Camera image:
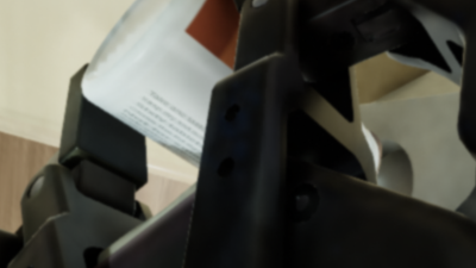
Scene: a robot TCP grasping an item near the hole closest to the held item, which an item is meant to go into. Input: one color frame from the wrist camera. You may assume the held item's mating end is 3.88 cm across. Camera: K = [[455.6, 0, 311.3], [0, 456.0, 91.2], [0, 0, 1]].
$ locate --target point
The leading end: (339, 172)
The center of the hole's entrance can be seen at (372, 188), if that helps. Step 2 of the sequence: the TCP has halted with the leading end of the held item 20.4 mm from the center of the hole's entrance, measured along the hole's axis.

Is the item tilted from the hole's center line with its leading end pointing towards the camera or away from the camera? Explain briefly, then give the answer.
If it were straight, the item would be seen about 52° from end-on
It's seen about 50° from end-on
Its tail end leans 52 - 50 = 2° towards the camera, so its leading end points away from the camera
Answer: away

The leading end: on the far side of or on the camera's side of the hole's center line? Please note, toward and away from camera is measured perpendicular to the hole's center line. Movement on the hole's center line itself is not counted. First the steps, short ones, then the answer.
Leading end at (339, 172), hole at (372, 188)
Gap along the axis ≈ 20.4 mm
Pushed straight in, it lands at (378, 186)
Its miss has a component of 5.4 px towards the camera
Scale that way ≈ 1.79 px/mm
Offset = 5.4 / 1.79 = 3.0 mm
Answer: camera's side

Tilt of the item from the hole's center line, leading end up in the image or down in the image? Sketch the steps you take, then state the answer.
Leading end at (339, 172)
50 mm back along its center line: (240, 94)
If it were straight, that would be at (219, 127)
The difference has a component of 38.0 px up in the image
At about 3.28 px/mm, that's 38.0 / 3.28 = 11.6 mm
Its tail end leans asin(11.6 / 50) = 13° that way, so its leading end points down in the image
Answer: down
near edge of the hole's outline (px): (409, 202)
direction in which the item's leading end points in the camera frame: [0.64, 0.57, 0.51]
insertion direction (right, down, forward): [0.77, 0.37, 0.52]
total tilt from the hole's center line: 14 deg
